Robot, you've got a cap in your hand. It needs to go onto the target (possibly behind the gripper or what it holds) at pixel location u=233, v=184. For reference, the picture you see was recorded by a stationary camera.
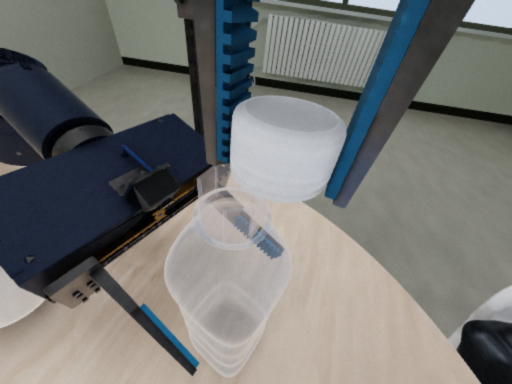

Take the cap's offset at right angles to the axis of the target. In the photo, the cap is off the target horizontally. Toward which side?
The right side
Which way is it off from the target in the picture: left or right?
Right
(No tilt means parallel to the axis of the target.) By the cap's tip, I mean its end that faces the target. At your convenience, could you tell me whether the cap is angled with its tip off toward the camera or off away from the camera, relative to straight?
Toward
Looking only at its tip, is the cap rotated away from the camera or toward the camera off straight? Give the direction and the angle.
Toward the camera, 5°
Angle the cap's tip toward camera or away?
away
